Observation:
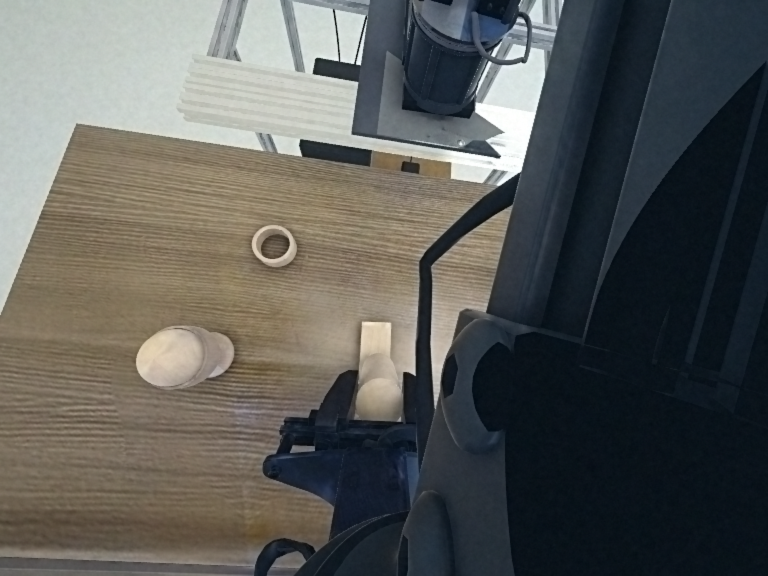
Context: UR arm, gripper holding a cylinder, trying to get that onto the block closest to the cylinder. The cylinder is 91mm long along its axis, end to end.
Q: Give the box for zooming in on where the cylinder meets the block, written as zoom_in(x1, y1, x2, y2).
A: zoom_in(290, 250, 480, 440)
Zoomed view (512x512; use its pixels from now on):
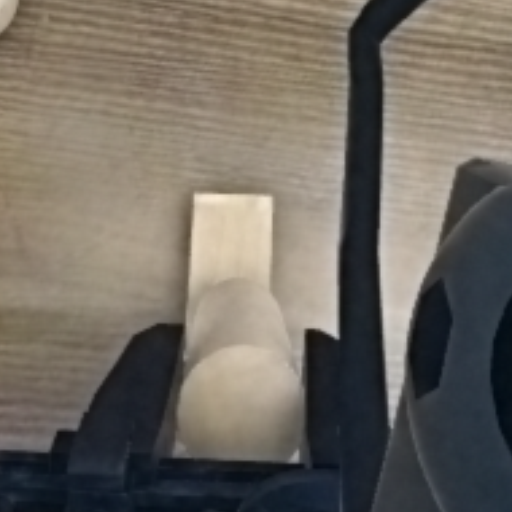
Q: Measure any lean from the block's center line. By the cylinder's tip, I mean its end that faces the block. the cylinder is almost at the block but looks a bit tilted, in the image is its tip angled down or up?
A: its tip is angled up.
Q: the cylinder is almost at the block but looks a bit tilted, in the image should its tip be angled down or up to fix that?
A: its tip should be angled down.
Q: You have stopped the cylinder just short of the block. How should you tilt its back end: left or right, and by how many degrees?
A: Right, 4°
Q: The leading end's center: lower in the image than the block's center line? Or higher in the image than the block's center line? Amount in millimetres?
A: 14.9 mm lower
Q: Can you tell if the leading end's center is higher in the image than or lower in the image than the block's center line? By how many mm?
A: 14.9 mm lower
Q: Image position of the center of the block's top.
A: [230, 276]
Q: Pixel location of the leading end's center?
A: [238, 321]
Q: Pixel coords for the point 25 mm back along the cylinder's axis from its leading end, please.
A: [238, 339]
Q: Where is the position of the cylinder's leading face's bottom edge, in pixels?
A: [237, 365]
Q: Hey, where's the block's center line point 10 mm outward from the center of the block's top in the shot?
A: [232, 277]
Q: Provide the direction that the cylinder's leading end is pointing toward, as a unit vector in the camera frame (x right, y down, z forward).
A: [-0.03, 0.07, 1.00]
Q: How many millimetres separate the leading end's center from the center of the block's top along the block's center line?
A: Can't tell exactly from nearly end-on: about 8 to 37 mm. A side view would help.
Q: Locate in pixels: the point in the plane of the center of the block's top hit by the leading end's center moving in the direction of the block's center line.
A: [235, 318]
